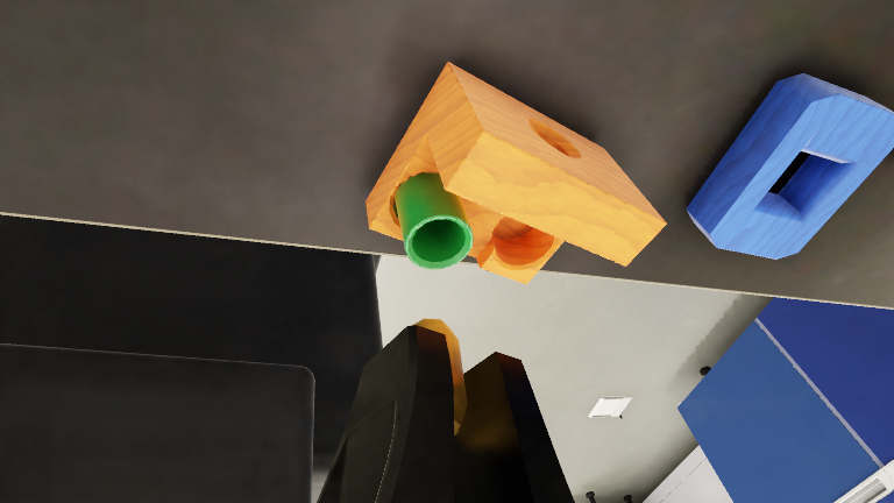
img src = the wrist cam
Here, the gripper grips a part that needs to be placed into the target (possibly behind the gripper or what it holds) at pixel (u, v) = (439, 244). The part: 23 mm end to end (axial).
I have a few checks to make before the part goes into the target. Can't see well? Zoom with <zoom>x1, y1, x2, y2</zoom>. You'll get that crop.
<zoom>270, 150, 490, 370</zoom>
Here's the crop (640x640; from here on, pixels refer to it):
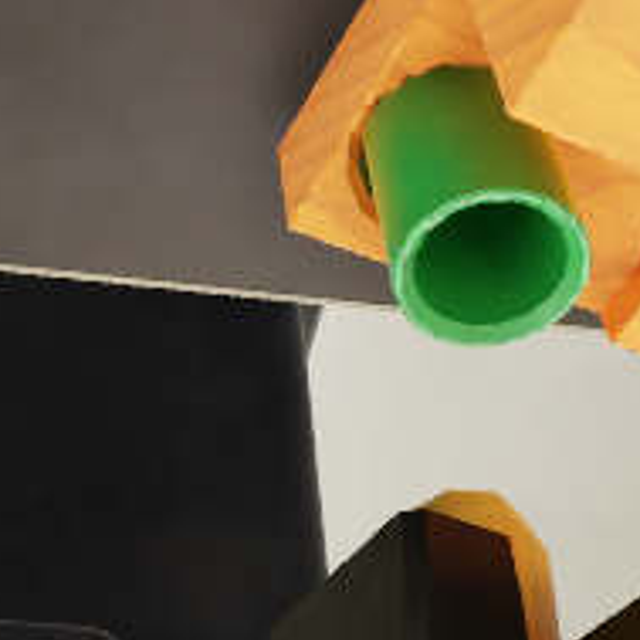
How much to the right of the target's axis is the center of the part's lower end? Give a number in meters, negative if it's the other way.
-0.0073
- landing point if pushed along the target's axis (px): (406, 268)
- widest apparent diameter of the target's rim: 172 px
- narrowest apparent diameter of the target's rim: 131 px
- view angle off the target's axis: 40°
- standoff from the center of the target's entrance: 0.0302 m
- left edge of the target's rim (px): (409, 294)
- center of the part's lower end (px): (462, 525)
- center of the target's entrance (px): (493, 273)
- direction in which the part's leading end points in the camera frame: [-0.09, -0.66, 0.74]
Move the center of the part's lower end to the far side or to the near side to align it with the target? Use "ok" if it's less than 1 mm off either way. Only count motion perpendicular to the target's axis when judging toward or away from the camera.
far side
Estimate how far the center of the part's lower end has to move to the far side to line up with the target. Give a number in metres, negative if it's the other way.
0.0029
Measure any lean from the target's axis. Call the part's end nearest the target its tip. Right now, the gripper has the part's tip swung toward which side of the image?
Right
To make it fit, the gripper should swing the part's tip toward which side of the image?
Left
